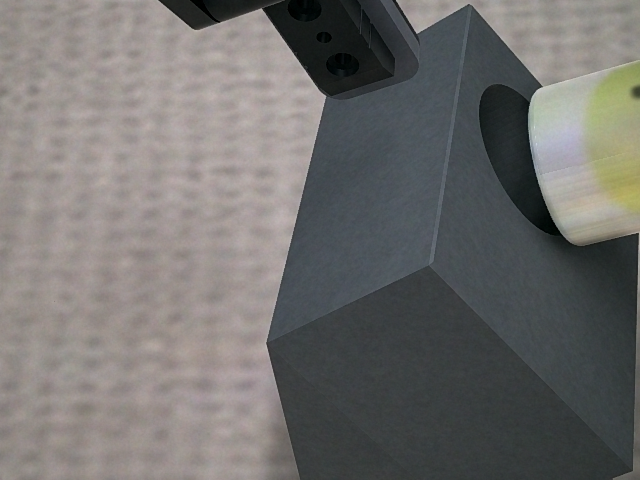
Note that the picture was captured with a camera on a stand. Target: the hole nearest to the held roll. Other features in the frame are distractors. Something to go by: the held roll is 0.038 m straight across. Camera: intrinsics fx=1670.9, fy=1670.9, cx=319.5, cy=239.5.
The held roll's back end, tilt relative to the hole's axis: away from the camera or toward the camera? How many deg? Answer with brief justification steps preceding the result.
Leading end at x=555, y=168
10 mm back along its center line: x=596, y=157
If it were straight, that would be at x=591, y=150
The difference has a component of 2.3 px away from the camera
At about 1.69 px/mm, that's 2.3 / 1.69 = 1.4 mm
Its back end leans asin(1.4 / 10) = 8° that way, so its leading end points toward the camera
So: Away, 8 deg

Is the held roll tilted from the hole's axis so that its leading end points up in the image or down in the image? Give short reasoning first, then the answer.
Leading end at x=555, y=168
10 mm back along its center line: x=596, y=157
If it were straight, that would be at x=591, y=150
The difference has a component of 8.6 px down in the image
At about 4.35 px/mm, that's 8.6 / 4.35 = 2.0 mm
Its back end leans asin(2.0 / 10) = 12° that way, so its leading end points up in the image
So: Up
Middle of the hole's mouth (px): x=528, y=159
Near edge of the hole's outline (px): x=496, y=175
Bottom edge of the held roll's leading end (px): x=576, y=246
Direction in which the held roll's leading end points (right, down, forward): [-0.89, 0.23, 0.40]
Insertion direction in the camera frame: [-0.75, 0.39, 0.53]
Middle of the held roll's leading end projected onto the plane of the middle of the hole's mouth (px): x=540, y=176
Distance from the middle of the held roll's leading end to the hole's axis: 4.8 mm
